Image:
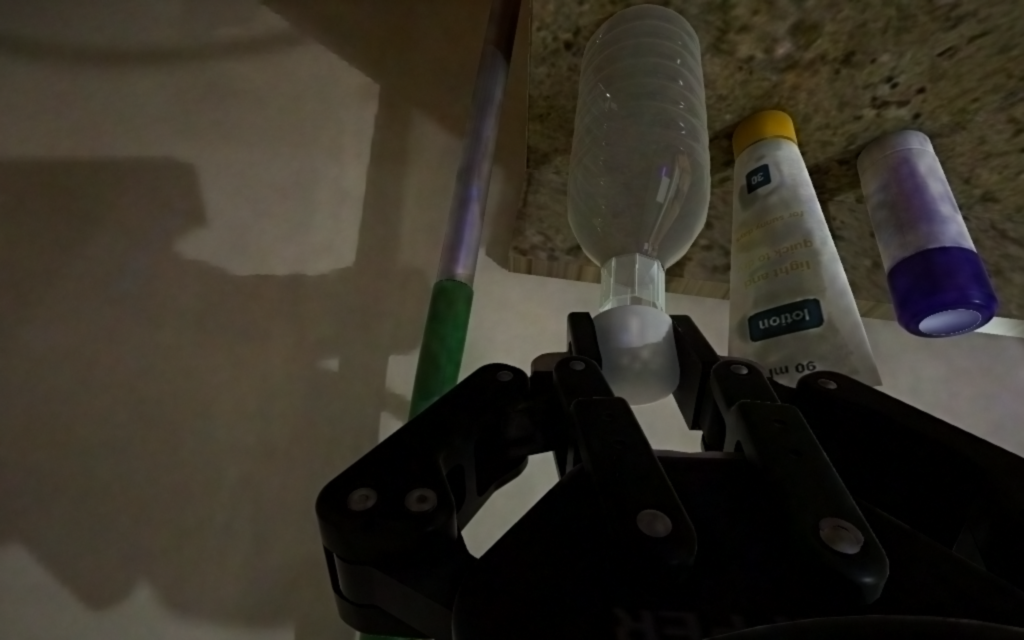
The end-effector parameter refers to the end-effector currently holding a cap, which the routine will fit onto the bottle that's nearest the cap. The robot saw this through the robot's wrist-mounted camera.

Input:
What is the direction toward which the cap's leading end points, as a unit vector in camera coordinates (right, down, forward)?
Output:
[0.04, -0.82, 0.58]
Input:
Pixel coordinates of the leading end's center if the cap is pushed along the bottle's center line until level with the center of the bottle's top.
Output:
[629, 295]
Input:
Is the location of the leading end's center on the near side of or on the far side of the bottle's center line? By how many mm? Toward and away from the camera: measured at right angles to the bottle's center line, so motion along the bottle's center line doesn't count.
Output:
Near side, 10 mm
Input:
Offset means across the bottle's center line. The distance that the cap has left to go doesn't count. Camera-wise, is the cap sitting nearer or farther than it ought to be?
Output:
nearer
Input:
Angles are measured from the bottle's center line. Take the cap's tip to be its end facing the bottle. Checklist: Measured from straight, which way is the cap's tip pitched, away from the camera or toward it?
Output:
The tip is pitched 3° away from the camera.
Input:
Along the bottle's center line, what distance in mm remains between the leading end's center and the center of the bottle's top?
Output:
14 mm
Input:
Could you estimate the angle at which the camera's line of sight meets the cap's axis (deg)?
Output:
56°
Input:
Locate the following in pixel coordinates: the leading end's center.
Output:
[628, 329]
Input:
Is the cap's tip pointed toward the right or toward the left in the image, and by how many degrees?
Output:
Toward the left, 7°
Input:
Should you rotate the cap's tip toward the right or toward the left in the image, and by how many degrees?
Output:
Toward the right, 7°
